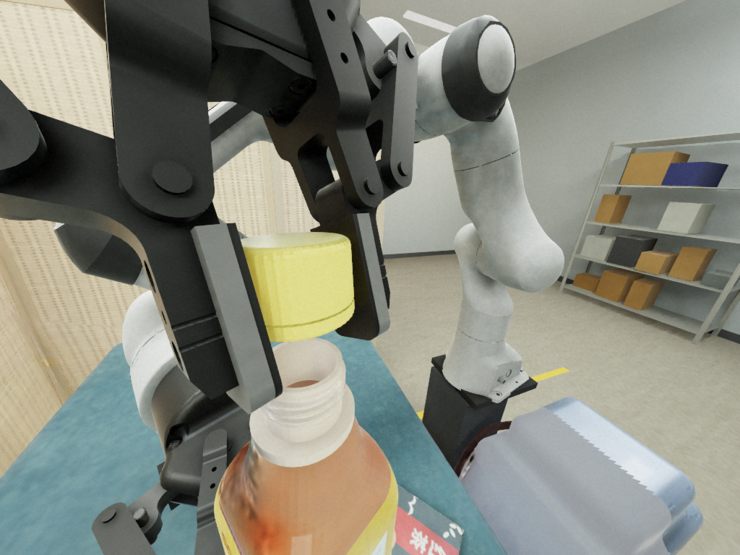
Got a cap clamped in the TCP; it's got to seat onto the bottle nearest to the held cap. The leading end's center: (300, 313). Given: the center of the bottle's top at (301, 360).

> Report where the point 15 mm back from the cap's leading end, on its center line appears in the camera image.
(294, 262)
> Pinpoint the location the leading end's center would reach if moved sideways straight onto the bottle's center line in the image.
(299, 313)
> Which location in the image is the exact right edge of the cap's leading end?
(353, 306)
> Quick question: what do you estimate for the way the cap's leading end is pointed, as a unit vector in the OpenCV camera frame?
[0.02, 0.95, 0.30]
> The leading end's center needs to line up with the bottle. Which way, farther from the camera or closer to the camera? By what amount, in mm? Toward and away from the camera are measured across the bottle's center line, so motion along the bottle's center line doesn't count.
0.1 mm farther
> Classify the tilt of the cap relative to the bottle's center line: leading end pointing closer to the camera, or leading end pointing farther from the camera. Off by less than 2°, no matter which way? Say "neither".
closer
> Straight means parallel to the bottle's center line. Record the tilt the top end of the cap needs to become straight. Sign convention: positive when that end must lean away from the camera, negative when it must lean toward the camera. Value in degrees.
-5°
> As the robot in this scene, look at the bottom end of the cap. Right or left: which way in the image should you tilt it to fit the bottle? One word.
left
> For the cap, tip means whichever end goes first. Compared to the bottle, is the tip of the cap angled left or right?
Right.
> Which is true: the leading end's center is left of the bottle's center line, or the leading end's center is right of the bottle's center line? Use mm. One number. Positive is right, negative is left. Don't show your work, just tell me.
0.3
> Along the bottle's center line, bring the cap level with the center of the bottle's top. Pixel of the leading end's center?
(303, 360)
